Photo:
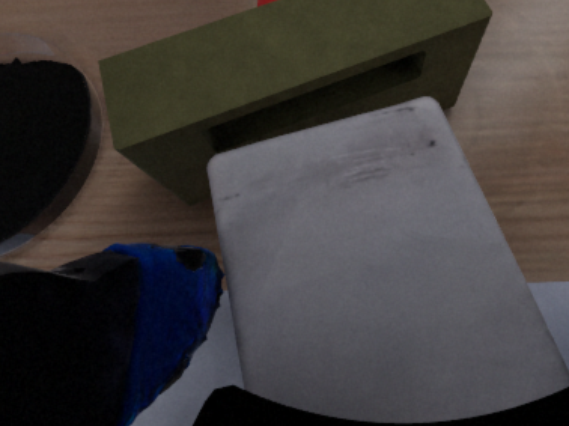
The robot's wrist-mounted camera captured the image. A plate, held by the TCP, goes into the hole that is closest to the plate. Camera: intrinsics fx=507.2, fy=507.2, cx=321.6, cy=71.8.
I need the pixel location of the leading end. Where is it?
(323, 132)
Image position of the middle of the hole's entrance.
(318, 102)
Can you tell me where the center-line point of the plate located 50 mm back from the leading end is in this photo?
(388, 332)
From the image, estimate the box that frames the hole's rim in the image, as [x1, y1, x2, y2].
[199, 49, 427, 152]
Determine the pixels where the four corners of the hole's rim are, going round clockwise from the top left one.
(199, 131), (427, 49), (420, 77), (215, 152)
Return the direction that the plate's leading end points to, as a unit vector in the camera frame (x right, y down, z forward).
[-0.27, -0.79, 0.55]
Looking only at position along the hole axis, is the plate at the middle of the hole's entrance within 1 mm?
no
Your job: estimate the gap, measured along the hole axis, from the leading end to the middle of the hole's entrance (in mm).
12 mm
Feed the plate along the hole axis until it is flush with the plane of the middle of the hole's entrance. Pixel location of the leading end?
(308, 94)
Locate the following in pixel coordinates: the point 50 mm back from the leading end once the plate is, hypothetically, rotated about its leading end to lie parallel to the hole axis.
(401, 328)
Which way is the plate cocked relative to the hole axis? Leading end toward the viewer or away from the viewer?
away
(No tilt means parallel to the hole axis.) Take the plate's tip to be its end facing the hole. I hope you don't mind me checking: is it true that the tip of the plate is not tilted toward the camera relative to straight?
Yes
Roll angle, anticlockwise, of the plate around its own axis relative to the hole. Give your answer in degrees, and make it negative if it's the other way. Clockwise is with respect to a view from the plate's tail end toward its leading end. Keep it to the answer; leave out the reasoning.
-3
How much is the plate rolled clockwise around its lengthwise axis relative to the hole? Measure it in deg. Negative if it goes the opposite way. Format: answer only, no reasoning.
3
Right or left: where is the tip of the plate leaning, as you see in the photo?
right
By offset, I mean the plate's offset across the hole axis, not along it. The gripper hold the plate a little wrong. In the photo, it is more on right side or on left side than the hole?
Left side
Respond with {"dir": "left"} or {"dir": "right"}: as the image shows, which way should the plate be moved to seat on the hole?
{"dir": "right"}
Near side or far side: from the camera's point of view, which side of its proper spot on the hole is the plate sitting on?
Near side
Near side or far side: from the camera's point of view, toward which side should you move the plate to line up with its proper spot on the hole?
Far side
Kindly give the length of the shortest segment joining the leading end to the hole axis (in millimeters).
7 mm
